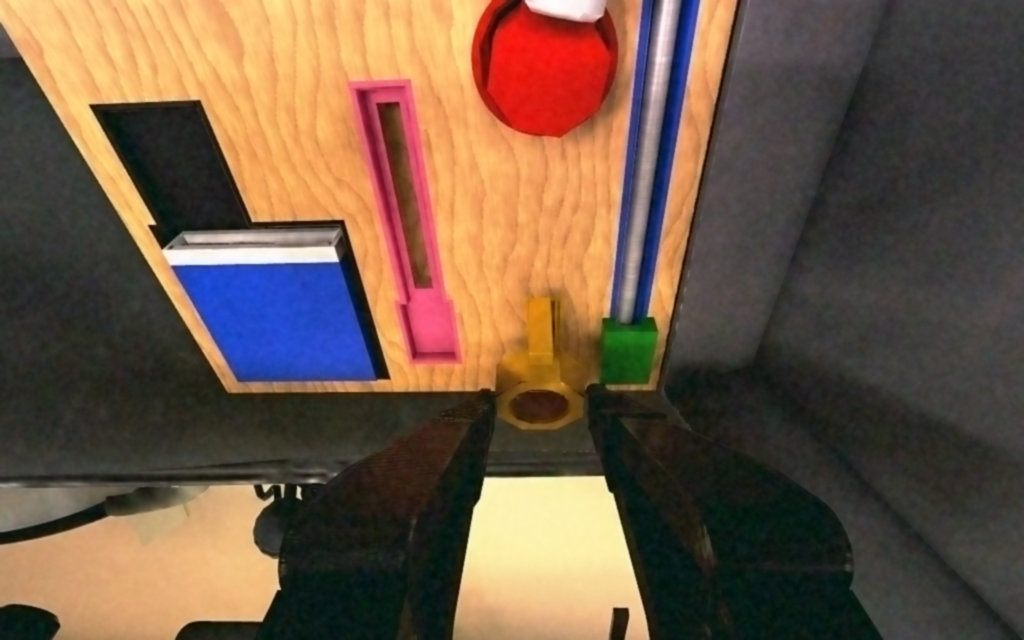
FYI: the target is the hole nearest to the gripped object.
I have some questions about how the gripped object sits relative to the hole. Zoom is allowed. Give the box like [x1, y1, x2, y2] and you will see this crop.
[420, 140, 730, 450]
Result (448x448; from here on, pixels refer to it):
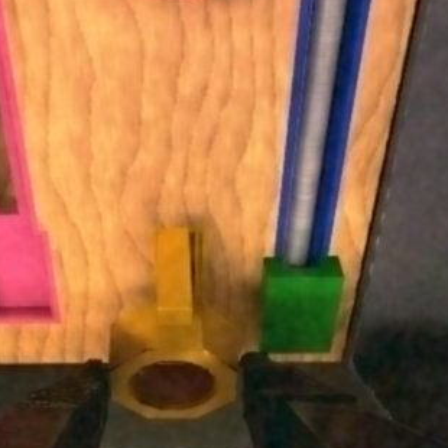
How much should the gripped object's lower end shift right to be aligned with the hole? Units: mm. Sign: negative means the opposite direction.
2.5
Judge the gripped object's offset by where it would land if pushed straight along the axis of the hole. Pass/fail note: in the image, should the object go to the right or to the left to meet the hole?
To the right
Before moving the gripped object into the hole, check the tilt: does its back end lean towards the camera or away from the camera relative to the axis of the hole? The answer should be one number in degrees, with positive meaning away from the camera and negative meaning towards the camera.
8.0
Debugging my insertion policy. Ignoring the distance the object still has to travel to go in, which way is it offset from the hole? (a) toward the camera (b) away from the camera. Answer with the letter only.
a
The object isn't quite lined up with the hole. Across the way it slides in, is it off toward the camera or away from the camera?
toward
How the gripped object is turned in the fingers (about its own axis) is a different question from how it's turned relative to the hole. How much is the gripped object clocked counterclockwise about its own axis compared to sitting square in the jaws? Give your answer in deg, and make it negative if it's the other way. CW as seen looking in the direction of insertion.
-1.2
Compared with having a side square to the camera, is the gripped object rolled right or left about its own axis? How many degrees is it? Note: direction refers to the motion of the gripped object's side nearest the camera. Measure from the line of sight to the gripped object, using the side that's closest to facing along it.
right, 2.3 degrees
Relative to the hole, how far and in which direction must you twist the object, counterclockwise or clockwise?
Twist it 1.9° counterclockwise.
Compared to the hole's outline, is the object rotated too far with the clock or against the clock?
with
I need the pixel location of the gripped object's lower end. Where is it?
(170, 282)
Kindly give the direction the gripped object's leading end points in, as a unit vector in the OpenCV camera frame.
[0.02, -0.74, 0.67]
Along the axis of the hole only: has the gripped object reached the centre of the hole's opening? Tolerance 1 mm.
no
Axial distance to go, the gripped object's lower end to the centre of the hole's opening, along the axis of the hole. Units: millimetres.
11.1 mm
